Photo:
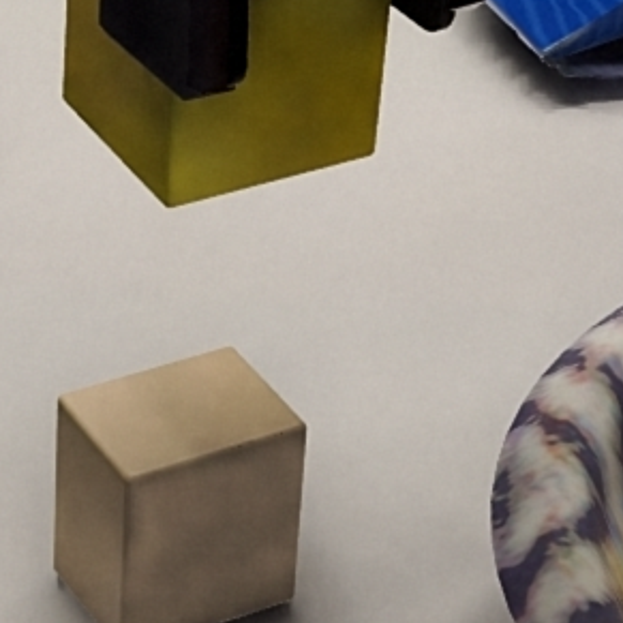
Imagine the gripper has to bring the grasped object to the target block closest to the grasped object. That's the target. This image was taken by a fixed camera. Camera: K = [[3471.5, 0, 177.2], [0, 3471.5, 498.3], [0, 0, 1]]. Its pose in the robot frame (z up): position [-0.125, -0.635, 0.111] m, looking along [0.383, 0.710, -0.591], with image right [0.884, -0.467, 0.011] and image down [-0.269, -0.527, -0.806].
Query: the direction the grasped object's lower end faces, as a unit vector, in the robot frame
[-0.01, 0.02, -1.00]
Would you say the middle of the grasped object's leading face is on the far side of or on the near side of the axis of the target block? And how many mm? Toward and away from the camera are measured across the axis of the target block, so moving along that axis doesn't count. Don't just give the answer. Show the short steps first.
Lower end at [217, 128], target block at [181, 408]
Gap along the axis ≈ 42.8 mm
Pushed straight on, it lands at [211, 410]
Its miss has a component of 1.4 px to the near side
Scale that way ≈ 4.32 px/mm
Offset = 1.4 / 4.32 = 0.3 mm
Final answer: 0.3 mm to the near side
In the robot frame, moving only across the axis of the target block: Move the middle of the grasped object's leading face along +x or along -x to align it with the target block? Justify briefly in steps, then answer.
Move right ≈ -3.9 mm, along [0.88, -0.48, 0.00]
Move to the far side ≈ 0.3 mm, along [0.48, 0.88, 0.00]
x: -3.9 × 0.88 + 0.3 × 0.48 = -3.3 mm
Final answer: -x
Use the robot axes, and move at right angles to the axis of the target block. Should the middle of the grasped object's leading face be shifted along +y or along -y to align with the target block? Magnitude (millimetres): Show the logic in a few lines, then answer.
Move right ≈ -3.9 mm, along [0.88, -0.48, 0.00]
Move to the far side ≈ 0.3 mm, along [0.48, 0.88, 0.00]
y: -3.9 × -0.48 + 0.3 × 0.88 = 2.1 mm
Final answer: 2.1 mm +y
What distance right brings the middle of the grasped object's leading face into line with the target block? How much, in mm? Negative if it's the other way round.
-3.9
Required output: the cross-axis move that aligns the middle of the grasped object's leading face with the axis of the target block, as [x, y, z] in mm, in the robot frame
[-3.3, 2.2, 0.0]
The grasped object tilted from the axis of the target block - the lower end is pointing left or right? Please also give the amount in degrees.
1° left
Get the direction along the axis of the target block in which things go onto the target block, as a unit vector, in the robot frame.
[0.00, 0.00, -1.00]
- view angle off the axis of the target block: 55°
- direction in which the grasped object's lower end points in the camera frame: [-0.03, 0.80, 0.60]
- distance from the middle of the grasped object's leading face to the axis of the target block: 4.0 mm
